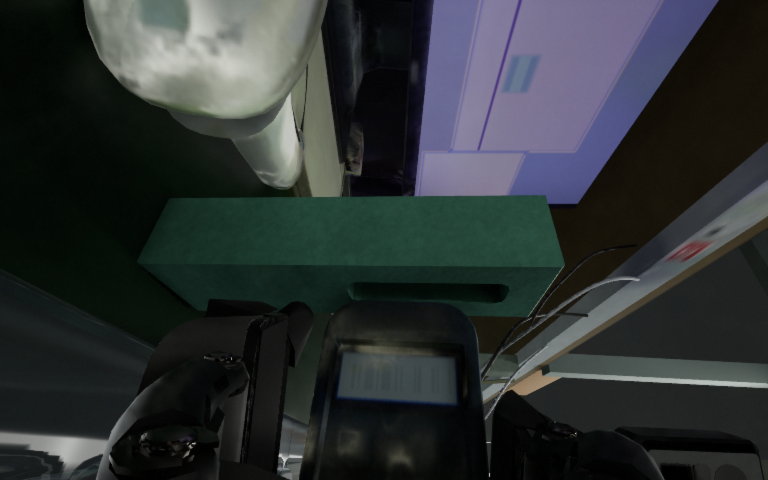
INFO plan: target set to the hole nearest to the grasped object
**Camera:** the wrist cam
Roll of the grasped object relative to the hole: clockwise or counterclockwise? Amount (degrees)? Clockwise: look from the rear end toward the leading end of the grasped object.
Counterclockwise, 0.7°
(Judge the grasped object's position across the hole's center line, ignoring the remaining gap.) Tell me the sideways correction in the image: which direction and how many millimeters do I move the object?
Right, 9.1 mm
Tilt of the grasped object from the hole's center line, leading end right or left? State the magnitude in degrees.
Right, 1.3°
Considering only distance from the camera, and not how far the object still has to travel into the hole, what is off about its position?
It is too far from the camera
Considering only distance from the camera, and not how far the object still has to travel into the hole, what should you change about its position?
Move it closer to the camera
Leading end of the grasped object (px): [401, 304]
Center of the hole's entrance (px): [426, 293]
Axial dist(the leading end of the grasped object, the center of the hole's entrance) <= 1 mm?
Yes
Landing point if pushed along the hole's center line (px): [401, 302]
